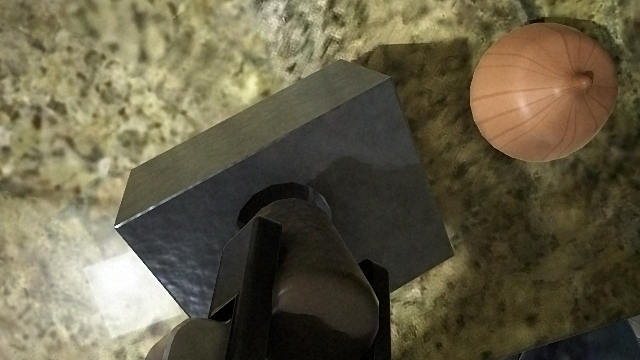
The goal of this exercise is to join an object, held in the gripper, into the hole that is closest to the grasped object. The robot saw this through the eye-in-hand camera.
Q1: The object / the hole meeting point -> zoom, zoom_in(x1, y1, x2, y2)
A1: zoom_in(160, 60, 460, 360)
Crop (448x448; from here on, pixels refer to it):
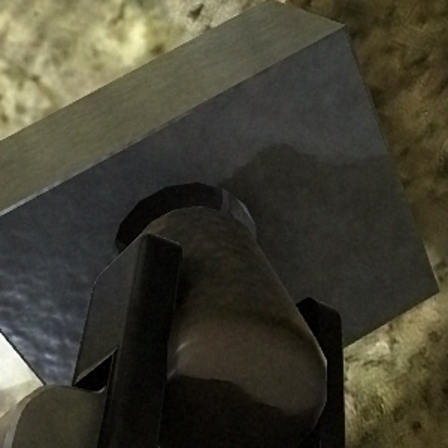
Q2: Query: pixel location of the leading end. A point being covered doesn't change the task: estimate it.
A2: [190, 262]
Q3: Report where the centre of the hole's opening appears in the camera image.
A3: [186, 251]
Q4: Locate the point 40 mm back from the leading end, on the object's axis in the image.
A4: [232, 376]
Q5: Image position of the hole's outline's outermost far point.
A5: [211, 306]
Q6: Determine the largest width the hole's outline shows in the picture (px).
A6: 149 px
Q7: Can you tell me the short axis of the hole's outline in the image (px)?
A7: 126 px
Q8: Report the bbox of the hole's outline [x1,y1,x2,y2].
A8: [112, 183, 256, 313]
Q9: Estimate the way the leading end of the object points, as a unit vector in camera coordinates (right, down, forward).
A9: [-0.24, -0.34, 0.91]
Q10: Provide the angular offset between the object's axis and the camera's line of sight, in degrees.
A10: 29 degrees
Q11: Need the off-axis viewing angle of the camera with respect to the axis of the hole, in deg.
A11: 31 degrees
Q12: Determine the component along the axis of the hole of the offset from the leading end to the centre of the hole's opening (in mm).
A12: 1.9 mm
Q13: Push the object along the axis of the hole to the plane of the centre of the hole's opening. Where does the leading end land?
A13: [188, 258]
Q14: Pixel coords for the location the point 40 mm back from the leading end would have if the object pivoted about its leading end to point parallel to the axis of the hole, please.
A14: [244, 381]
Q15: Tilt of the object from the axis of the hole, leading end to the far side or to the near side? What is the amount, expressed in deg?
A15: Far side, 3 degrees
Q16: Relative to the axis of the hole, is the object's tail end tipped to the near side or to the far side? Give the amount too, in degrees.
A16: Near side, 3 degrees
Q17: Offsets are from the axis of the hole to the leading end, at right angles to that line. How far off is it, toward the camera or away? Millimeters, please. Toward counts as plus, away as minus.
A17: -1.9 mm
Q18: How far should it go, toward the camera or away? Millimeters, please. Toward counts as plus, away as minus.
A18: +1.9 mm
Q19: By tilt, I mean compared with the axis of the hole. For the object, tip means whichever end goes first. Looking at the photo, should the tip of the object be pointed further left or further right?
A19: It should be pointed further left.
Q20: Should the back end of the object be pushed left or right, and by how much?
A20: Right, 2°
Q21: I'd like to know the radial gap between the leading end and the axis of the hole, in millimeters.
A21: 1.9 mm
